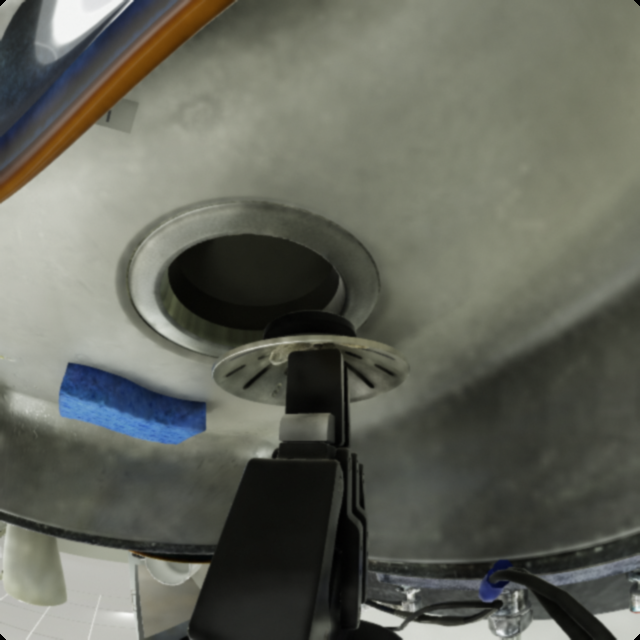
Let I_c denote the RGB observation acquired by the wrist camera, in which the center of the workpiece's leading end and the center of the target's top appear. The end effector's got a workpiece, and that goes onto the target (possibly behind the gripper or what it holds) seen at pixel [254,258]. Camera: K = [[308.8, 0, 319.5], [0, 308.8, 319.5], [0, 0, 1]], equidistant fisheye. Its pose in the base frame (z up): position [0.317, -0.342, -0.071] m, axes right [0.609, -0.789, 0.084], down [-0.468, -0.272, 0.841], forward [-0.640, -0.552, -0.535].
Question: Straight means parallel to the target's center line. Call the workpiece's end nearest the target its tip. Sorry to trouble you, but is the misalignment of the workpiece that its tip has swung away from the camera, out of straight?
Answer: No
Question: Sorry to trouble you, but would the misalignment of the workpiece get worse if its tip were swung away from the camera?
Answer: No
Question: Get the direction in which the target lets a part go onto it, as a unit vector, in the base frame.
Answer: [0.00, 0.00, -1.00]
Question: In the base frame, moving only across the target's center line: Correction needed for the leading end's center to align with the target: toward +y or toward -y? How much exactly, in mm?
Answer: 25 mm +y
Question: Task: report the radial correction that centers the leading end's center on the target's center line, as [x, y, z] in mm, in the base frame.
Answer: [-9.9, 24.8, 0.0]
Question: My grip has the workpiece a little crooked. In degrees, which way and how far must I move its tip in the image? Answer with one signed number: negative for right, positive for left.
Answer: 2°
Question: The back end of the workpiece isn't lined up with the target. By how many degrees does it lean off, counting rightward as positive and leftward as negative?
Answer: -2°
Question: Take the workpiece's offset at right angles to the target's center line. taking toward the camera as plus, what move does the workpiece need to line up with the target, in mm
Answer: +5 mm
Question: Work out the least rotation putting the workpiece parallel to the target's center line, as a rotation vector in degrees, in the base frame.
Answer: [0, 4, 0]
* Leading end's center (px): x=309, y=329
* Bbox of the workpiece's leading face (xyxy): [268, 307, 351, 346]
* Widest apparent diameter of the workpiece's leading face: 83 px
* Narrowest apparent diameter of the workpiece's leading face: 39 px
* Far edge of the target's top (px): x=259, y=305
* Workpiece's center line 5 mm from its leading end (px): x=309, y=339
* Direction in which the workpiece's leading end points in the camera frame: [-0.04, -0.87, 0.50]
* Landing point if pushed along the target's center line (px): x=304, y=264
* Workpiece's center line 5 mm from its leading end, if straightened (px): x=310, y=338
